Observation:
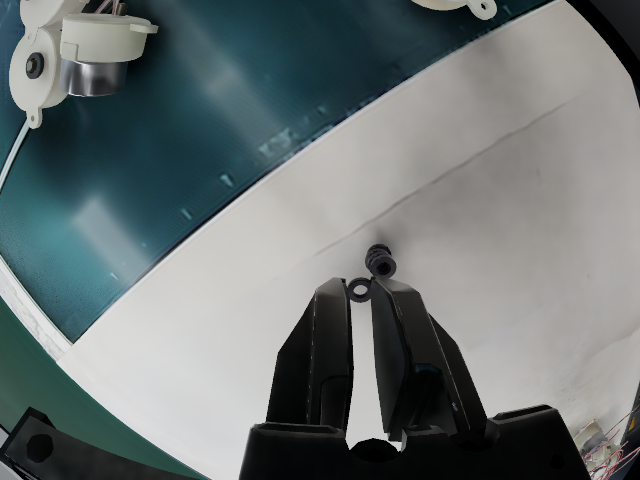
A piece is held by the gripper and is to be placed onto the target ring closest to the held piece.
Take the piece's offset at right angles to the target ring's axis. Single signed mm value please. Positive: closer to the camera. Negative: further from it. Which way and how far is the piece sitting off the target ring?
-2.5
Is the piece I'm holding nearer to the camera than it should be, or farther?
It's farther than it should be.
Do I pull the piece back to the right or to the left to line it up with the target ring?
right
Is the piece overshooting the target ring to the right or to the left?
left
